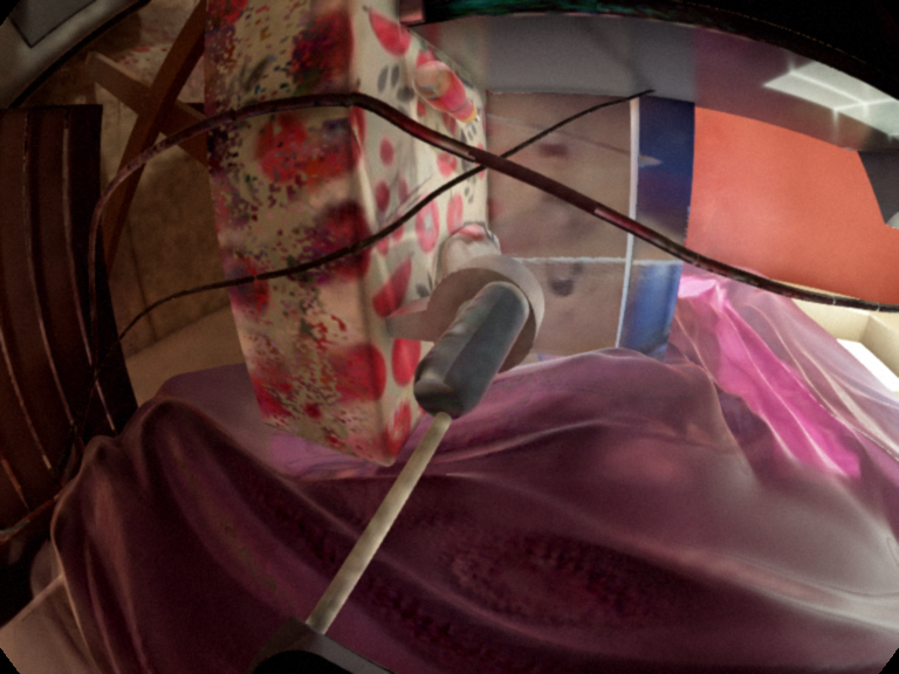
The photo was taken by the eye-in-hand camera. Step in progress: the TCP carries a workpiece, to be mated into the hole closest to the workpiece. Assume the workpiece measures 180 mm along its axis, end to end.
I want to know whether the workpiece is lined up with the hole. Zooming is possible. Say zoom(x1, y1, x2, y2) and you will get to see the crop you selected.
zoom(390, 200, 630, 440)
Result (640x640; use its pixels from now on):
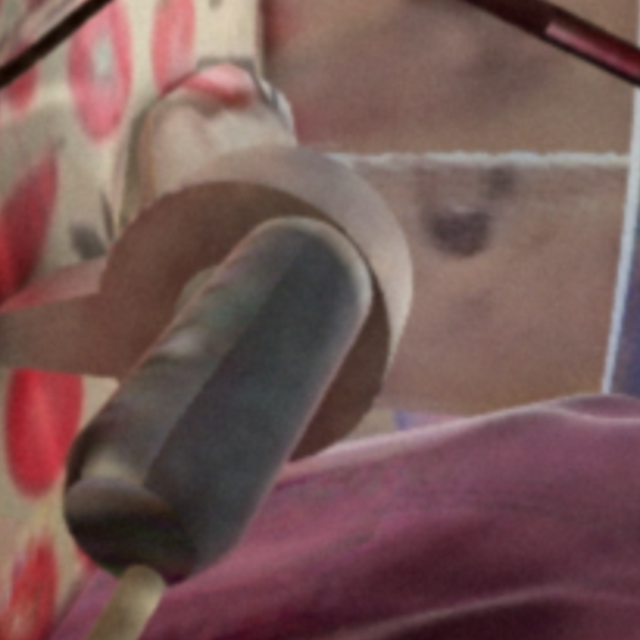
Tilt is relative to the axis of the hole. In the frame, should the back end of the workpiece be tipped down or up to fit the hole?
up
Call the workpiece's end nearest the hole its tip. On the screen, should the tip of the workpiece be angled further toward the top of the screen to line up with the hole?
No
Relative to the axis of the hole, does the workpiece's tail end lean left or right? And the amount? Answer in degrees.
5 degrees left
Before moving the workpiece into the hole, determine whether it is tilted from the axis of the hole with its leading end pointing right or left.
Right
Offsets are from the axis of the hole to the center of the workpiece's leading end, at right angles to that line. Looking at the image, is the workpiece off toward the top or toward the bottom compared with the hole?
It's off toward the top of the image.
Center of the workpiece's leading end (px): (311, 268)
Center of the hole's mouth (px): (238, 330)
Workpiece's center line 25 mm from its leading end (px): (257, 354)
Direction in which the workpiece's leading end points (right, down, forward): [0.41, -0.54, 0.73]
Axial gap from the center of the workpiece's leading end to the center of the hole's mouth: 5.0 mm
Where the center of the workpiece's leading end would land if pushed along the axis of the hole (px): (318, 259)
